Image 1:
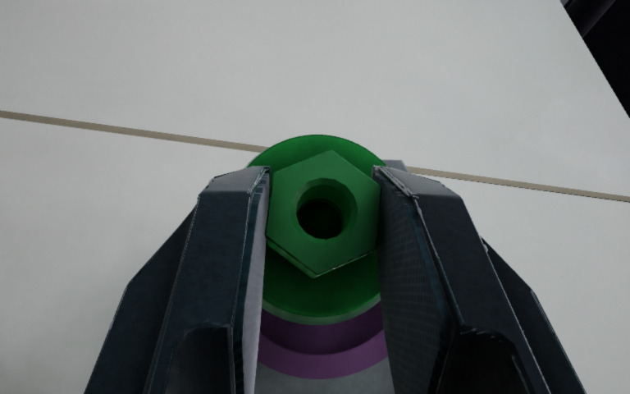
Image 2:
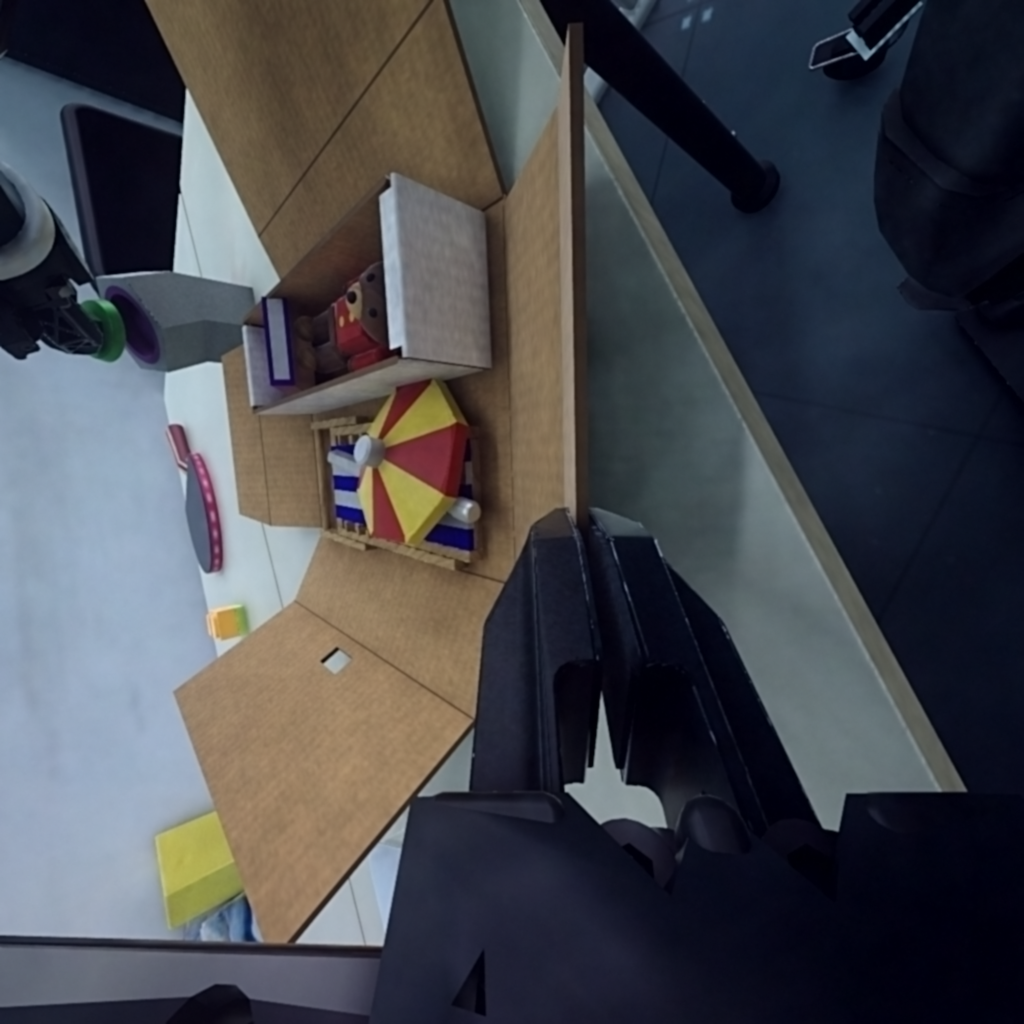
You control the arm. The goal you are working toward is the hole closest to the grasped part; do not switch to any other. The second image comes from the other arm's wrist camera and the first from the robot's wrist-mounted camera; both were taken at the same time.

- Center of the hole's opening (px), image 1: [320, 265]
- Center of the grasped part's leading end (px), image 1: [316, 227]
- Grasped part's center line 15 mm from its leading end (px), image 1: [321, 216]
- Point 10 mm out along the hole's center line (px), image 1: [315, 248]
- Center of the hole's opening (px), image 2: [132, 326]
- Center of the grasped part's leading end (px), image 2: [105, 331]
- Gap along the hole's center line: 17 mm
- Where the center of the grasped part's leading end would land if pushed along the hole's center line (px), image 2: [130, 326]
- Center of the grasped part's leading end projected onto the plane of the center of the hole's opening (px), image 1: [326, 257]
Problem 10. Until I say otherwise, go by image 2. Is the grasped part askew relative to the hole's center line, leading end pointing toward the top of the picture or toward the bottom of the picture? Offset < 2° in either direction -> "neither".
Down
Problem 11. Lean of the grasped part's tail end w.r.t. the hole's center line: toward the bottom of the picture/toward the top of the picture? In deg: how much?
19° up
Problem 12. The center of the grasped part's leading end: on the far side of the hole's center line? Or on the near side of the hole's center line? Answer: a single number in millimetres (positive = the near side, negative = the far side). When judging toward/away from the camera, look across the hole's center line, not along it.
-2
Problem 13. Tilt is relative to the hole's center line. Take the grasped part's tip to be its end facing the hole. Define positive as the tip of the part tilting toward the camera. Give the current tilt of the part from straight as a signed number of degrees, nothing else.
-11
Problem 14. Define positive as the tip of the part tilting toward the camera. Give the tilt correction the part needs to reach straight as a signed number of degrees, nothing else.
11
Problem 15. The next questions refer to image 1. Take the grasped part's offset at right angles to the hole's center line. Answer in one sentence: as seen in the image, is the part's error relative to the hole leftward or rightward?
Its error is rightward.
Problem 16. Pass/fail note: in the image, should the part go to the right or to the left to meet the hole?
To the left
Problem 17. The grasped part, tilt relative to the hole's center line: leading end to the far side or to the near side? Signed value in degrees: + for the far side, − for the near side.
22
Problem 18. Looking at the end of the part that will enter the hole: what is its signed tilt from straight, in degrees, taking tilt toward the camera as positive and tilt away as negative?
-22°
